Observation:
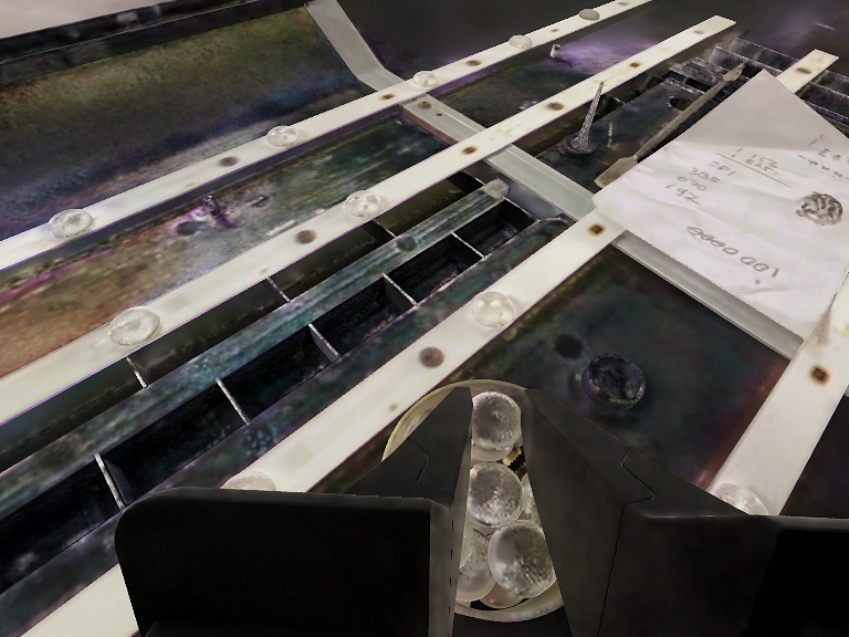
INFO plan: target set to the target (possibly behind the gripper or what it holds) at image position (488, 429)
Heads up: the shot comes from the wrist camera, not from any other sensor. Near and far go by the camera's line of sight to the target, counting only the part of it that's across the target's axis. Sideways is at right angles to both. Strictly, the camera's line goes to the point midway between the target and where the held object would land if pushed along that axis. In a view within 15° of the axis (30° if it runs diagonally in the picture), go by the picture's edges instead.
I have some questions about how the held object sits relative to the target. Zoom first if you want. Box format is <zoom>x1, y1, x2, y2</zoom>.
<zoom>430, 360, 550, 480</zoom>
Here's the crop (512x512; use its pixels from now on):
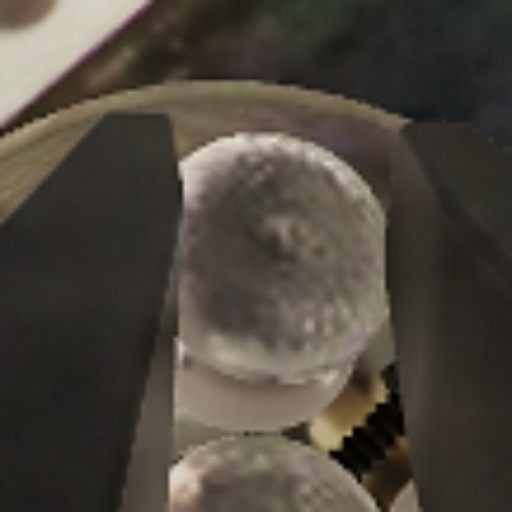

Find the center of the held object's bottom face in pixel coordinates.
(266, 259)

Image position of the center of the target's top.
(249, 295)

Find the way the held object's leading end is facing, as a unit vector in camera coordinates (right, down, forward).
[0.01, 0.50, 0.86]

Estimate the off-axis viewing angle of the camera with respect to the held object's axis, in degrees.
19 degrees

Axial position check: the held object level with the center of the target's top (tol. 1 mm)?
no

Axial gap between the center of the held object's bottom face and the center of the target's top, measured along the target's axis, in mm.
6 mm

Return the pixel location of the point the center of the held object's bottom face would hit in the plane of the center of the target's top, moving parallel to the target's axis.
(251, 295)

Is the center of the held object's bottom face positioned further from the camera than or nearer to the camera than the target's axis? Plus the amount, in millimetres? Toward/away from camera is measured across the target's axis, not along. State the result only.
0 mm
